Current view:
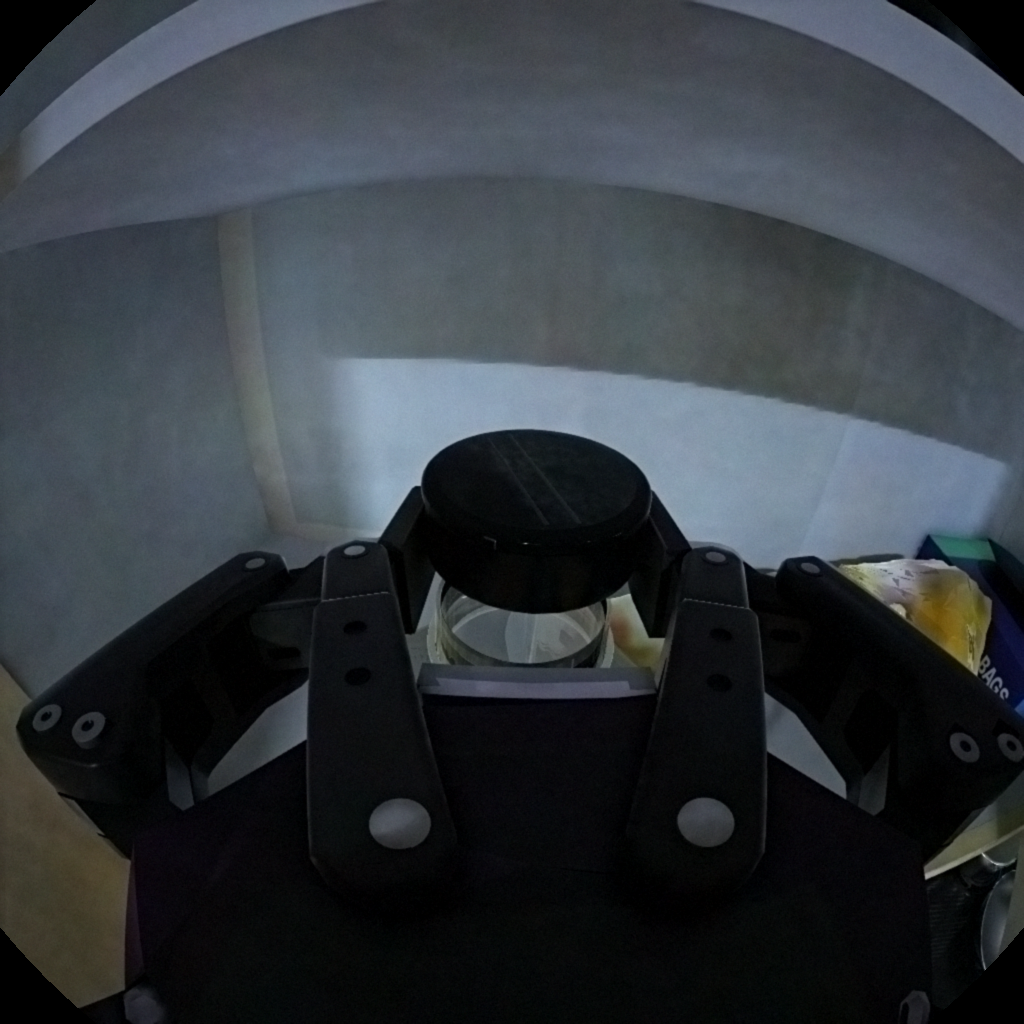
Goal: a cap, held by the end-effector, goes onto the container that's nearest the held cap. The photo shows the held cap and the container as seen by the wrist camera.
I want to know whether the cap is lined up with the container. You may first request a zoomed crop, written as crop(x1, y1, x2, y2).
crop(390, 400, 750, 760)
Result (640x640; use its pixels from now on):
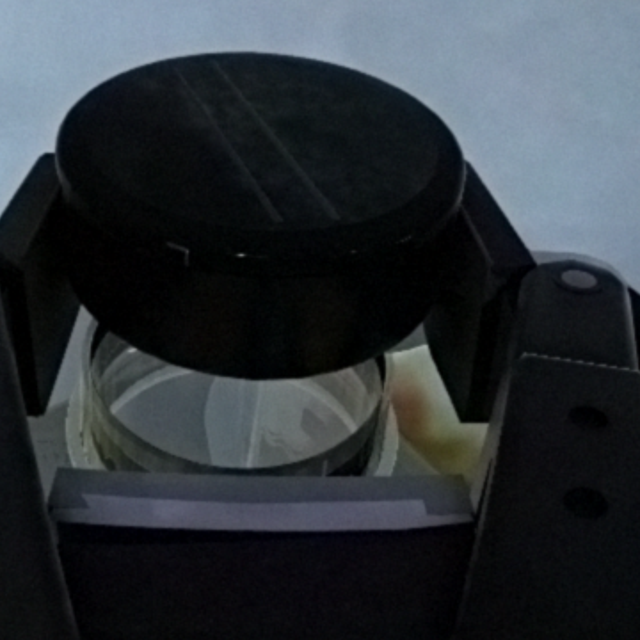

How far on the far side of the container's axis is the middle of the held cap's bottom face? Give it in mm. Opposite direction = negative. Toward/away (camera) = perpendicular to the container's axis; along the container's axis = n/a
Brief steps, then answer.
Lower end at (253, 246), container at (239, 350)
Gap along the axis ≈ 17.1 mm
Pushed straight on, it lands at (246, 333)
Its miss has a component of 18.1 px away from the camera
Scale that way ≈ 4.37 px/mm
Offset = 18.1 / 4.37 = 4.1 mm
Final answer: +4.1
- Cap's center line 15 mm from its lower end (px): (260, 157)
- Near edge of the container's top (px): (227, 477)
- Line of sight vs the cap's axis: 54 deg
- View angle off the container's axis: 46 deg
